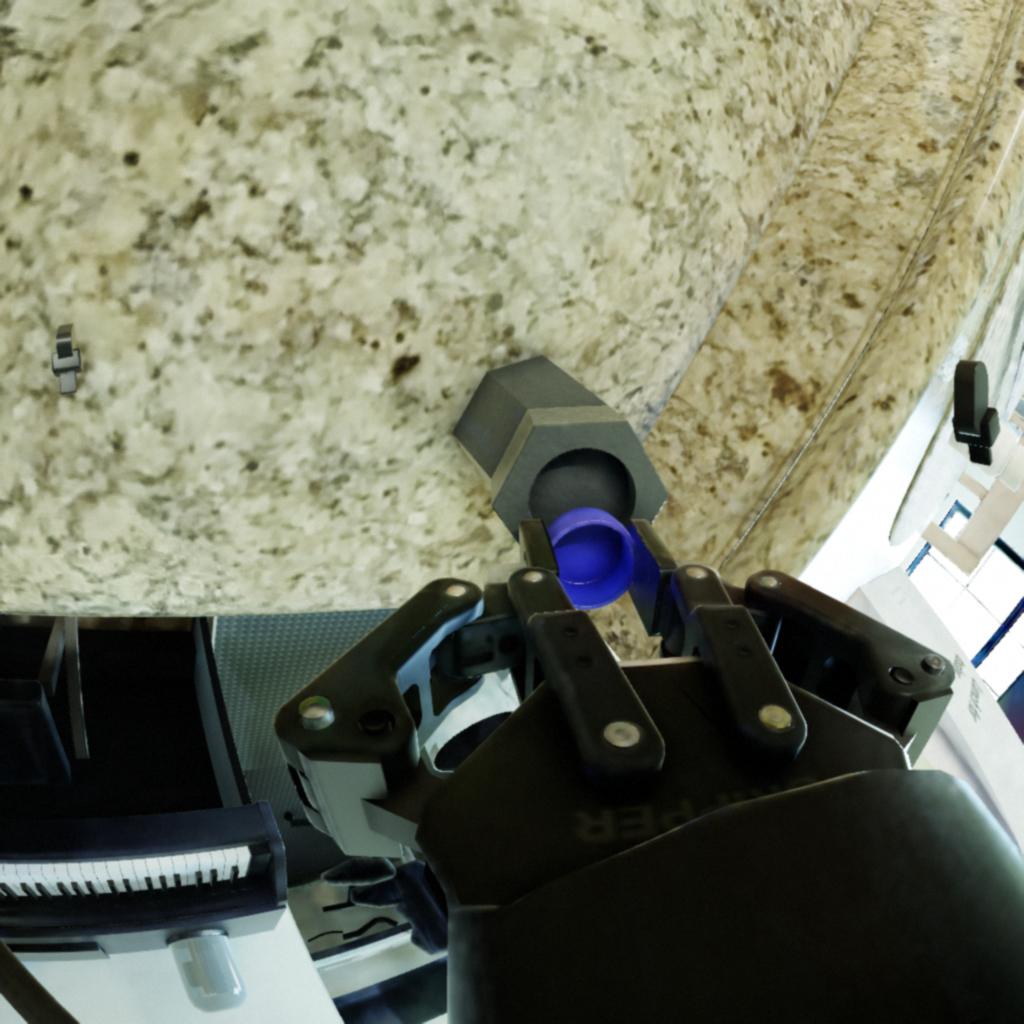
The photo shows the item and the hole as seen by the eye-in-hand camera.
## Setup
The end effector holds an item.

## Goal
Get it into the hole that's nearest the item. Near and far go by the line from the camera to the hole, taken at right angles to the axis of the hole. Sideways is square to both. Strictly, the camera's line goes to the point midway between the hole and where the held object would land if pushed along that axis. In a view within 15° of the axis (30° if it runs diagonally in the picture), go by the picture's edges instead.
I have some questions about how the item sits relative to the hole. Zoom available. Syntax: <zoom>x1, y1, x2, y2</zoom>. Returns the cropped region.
<zoom>380, 410, 720, 750</zoom>
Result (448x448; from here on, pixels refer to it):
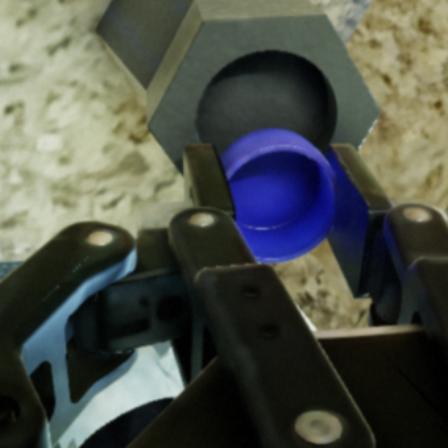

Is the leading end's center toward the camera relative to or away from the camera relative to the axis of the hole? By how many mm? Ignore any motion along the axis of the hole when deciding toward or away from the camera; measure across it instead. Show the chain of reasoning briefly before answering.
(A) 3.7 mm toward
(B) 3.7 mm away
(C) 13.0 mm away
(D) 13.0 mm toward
Leading end at (266, 180), hole at (267, 120)
Gap along the axis ≈ 4.3 mm
Pushed straight in, it lands at (264, 173)
Its miss has a component of 47.5 px away from the camera
Scale that way ≈ 3.66 px/mm
Offset = 47.5 / 3.66 = 13.0 mm
Answer: C

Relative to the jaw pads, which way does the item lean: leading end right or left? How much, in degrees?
0°

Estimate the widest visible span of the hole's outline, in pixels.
145

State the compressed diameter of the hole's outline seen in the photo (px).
131

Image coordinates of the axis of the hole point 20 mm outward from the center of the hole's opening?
(282, 151)

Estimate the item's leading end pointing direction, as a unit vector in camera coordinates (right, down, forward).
[-0.05, -0.31, 0.95]

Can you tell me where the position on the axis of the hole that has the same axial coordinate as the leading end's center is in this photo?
(270, 126)

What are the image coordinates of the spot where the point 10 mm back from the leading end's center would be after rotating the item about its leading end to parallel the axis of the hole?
(273, 198)
